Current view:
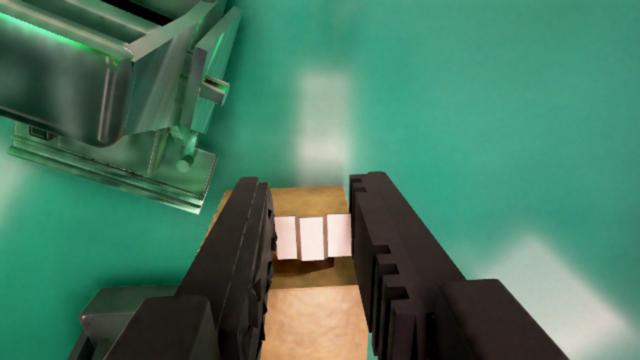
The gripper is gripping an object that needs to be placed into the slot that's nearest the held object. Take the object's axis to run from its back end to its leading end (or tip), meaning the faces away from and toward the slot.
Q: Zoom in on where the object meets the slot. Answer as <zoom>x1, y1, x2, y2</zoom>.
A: <zoom>160, 20, 500, 360</zoom>
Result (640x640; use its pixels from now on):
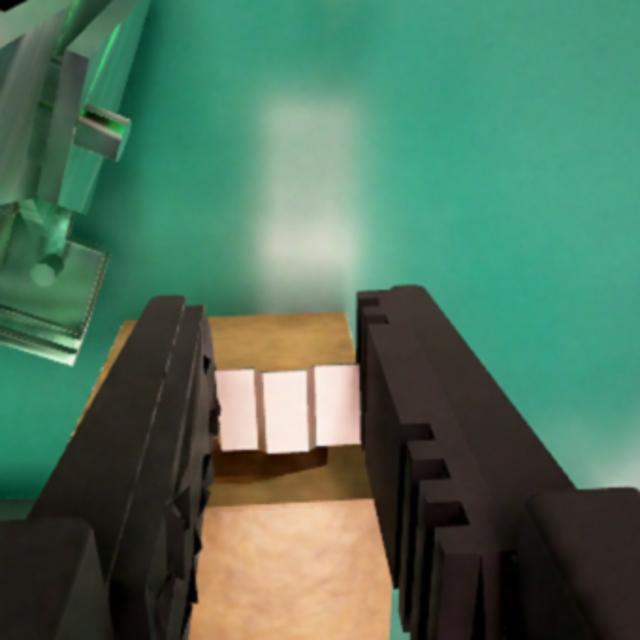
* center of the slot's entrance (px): (237, 459)
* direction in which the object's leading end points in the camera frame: [0.03, 0.92, 0.38]
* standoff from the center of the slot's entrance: 4 mm
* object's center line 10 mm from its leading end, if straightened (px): (291, 367)
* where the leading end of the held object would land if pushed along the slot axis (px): (294, 474)
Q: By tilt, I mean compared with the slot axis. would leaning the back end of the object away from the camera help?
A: no
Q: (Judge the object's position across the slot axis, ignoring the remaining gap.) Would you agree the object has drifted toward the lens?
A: Yes
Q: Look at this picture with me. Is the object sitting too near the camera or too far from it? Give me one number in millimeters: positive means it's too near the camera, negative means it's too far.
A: +4 mm
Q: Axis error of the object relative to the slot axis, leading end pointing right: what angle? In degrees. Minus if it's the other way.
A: 0
